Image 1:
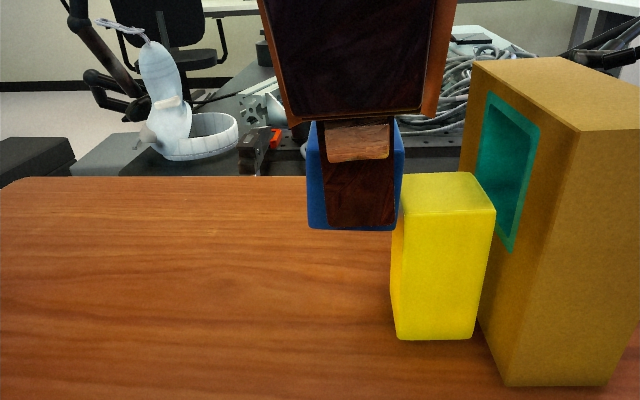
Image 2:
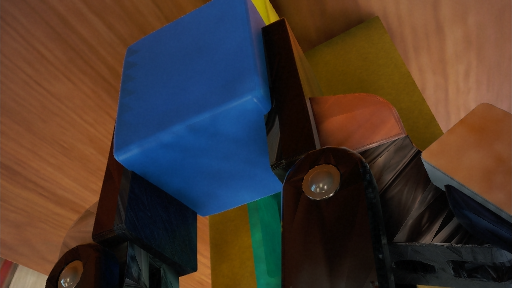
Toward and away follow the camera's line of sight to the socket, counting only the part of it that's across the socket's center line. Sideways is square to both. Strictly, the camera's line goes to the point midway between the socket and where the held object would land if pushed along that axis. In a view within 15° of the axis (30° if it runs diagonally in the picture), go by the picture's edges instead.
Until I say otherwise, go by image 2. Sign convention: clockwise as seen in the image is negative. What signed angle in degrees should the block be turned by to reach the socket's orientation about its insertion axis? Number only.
2
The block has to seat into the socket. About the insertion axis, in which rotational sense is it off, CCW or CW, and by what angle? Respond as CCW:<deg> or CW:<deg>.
CW:2
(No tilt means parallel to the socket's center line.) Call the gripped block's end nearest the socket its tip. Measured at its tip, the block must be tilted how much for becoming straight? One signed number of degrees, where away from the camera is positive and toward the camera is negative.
-4°
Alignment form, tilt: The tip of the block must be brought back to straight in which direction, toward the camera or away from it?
The tip must be brought back 4° toward the camera.
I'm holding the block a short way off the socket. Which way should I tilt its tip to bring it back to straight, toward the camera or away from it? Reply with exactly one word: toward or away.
toward
